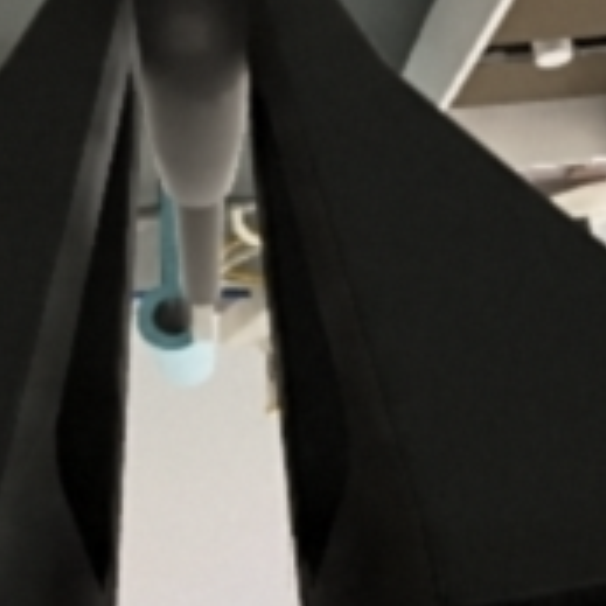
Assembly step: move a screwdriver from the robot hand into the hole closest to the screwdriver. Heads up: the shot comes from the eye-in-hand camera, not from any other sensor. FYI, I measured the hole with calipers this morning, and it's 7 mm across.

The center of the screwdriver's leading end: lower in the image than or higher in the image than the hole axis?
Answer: Lower
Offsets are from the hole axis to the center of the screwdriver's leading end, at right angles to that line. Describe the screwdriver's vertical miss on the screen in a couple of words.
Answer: Too far down
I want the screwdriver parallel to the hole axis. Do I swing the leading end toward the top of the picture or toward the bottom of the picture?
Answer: Up
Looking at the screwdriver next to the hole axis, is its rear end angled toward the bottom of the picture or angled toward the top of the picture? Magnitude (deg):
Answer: 8° up
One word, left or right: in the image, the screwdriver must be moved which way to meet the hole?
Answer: left
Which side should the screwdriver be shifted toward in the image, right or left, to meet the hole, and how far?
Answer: Left, 6 mm
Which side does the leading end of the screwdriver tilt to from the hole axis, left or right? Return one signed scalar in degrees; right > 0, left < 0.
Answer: -1
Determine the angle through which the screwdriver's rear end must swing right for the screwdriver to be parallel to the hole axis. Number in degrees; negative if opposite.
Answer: -1
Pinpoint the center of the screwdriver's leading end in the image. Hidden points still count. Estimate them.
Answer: (203, 340)
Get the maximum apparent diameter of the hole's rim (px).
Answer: 39
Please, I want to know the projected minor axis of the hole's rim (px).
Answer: 35
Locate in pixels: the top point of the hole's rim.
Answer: (172, 299)
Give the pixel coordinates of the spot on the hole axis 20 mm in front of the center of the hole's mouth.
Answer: (166, 296)
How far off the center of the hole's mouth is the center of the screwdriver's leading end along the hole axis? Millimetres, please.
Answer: Can't tell exactly from nearly end-on: about 0 to 11 mm. A look from the side would settle it.
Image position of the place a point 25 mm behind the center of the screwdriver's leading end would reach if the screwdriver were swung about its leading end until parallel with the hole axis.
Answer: (199, 317)
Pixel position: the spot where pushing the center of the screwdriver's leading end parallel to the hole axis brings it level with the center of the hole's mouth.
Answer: (203, 343)
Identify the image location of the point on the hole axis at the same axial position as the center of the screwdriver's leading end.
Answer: (171, 313)
